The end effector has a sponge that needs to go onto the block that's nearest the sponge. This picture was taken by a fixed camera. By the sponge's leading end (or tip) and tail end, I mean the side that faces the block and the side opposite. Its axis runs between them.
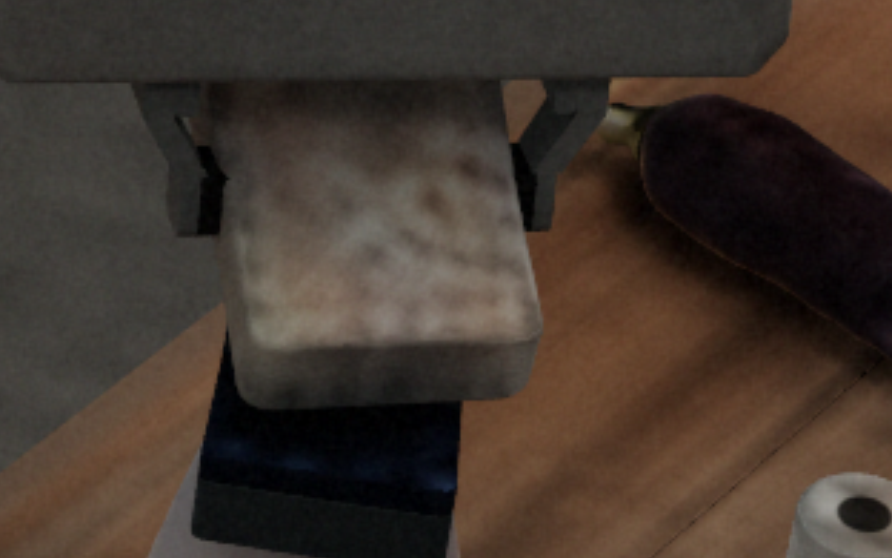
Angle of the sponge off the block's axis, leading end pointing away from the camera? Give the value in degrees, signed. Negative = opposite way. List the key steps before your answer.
Leading end at [355, 220]
20 mm back along its center line: [366, 170]
If it were straight, that would be at [364, 156]
The difference has a component of 11.5 px toward the camera
At about 2.41 px/mm, that's 11.5 / 2.41 = 4.8 mm
Its tail end leans asin(4.8 / 20) = 14° that way, so its leading end points away from the camera
So: 14
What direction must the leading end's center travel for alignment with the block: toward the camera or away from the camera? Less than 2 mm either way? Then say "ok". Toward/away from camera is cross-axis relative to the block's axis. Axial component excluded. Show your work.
Leading end at [355, 220], block at [347, 315]
Gap along the axis ≈ 15.9 mm
Pushed straight on, it lands at [347, 271]
Its miss has a component of 43.8 px away from the camera
Scale that way ≈ 2.44 px/mm
Offset = 43.8 / 2.44 = 18.0 mm
So: toward
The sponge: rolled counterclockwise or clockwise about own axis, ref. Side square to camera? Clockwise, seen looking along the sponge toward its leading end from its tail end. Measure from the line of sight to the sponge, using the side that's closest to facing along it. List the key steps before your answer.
Across its leading end, its midline runs from [206, 225] to [502, 216]
Square to the camera, that would run from [207, 188] to [502, 253]
So it's rolled about 18° counterclockwise
So: counterclockwise
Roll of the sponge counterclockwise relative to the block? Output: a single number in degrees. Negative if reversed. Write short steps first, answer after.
Across its leading end, its midline runs from [206, 225] to [502, 216]
Matched to the block, that would run from [206, 195] to [503, 245]
So it's rolled about 14° counterclockwise
So: 14
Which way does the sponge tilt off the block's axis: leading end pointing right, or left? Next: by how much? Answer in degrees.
3 deg left
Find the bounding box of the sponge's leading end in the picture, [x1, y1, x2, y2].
[179, 42, 521, 412]
